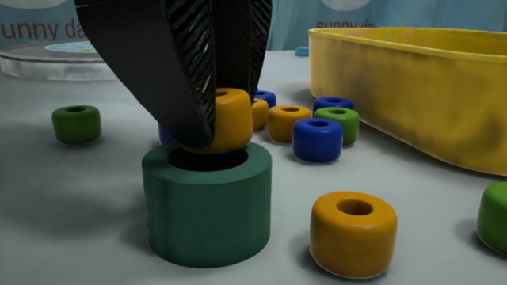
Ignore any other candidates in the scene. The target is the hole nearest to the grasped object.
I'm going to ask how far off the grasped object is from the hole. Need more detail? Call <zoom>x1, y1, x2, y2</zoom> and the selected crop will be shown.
<zoom>130, 40, 300, 210</zoom>
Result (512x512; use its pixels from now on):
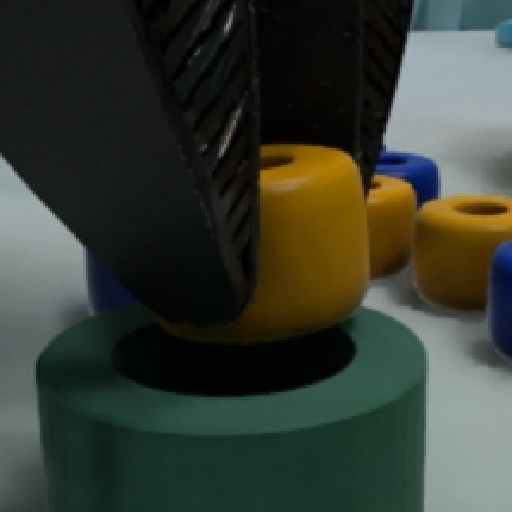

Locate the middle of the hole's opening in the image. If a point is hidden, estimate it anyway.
(234, 349)

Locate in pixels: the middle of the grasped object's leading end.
(261, 312)

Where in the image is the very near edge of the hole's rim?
(234, 397)

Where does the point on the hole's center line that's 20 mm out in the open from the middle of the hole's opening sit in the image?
(229, 183)

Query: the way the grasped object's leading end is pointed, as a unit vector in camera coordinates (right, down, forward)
[0.07, 0.95, 0.30]

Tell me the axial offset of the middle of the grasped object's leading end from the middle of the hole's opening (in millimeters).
1 mm

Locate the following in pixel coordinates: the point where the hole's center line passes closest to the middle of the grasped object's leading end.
(234, 339)

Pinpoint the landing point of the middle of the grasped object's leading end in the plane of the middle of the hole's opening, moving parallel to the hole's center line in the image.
(261, 322)

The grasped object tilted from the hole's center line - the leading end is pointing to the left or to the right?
right

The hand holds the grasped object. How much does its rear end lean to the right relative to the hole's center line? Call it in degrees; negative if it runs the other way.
-4

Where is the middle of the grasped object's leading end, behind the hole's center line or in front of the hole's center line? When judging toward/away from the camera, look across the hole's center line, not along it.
behind

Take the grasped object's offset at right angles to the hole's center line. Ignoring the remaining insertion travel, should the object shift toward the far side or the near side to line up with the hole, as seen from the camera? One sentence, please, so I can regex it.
It should shift toward the near side.

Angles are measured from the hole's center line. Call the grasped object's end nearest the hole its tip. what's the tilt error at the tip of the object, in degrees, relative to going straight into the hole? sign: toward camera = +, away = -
+2°

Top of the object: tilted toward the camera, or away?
Away
